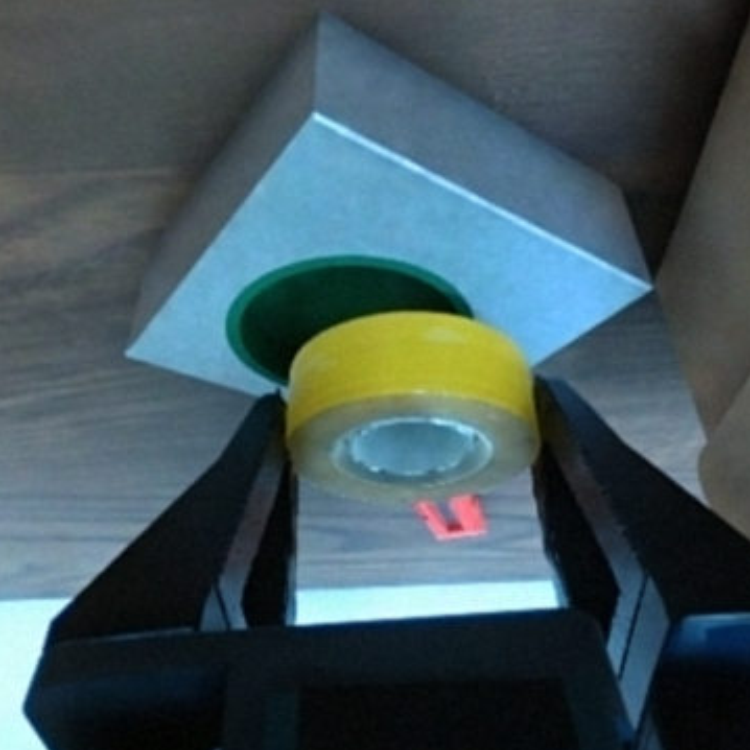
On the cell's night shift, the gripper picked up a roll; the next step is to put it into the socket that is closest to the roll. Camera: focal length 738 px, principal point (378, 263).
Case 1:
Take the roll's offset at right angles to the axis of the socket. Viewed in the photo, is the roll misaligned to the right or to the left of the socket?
Right

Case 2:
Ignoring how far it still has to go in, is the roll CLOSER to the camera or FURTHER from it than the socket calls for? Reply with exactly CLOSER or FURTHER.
CLOSER
